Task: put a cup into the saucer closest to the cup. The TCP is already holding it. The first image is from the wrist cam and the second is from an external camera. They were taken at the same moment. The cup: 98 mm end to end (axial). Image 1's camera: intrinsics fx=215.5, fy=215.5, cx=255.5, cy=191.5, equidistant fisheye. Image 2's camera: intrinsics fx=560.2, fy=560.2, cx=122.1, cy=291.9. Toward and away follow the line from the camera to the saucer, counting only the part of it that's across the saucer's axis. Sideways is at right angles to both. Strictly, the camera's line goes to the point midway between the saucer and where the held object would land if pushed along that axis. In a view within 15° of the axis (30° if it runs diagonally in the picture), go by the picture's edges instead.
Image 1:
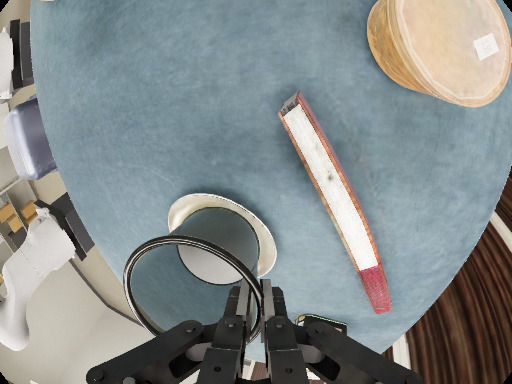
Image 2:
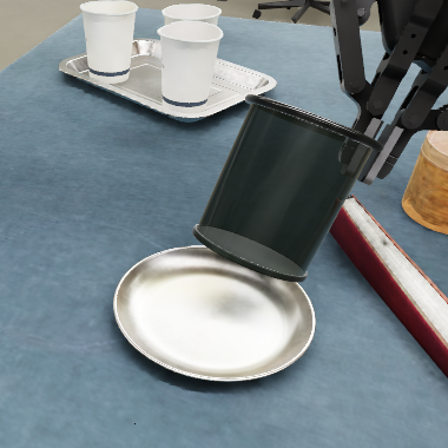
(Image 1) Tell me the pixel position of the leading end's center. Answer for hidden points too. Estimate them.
[217, 247]

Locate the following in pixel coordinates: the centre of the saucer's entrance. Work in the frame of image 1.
[217, 244]

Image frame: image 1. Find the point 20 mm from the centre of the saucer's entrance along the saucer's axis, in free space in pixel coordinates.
[211, 256]

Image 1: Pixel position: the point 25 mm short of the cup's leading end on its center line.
[211, 258]

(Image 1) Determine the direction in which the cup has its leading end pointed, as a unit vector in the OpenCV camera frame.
[0.04, -0.13, 0.99]

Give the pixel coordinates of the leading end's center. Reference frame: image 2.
[247, 254]

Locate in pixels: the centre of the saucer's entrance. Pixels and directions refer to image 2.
[212, 304]

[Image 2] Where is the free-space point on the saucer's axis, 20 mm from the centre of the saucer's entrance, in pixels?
[216, 282]

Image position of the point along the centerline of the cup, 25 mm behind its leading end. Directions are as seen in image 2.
[263, 221]

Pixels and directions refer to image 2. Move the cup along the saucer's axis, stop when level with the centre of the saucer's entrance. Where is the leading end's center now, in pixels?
[241, 286]

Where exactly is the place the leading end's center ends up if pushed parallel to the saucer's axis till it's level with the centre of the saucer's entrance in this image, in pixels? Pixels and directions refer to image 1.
[227, 229]

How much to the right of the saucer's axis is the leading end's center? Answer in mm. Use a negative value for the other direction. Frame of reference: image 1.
1.2

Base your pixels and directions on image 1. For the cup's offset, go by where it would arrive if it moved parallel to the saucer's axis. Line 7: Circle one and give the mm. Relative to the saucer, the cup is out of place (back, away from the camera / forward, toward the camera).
Forward, toward the camera, 31.1 mm

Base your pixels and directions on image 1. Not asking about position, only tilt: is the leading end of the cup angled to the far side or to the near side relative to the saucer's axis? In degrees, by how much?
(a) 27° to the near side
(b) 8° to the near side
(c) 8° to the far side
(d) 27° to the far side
d

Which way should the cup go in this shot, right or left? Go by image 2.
It should go left.

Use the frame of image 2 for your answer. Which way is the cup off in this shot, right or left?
It's off to the right.
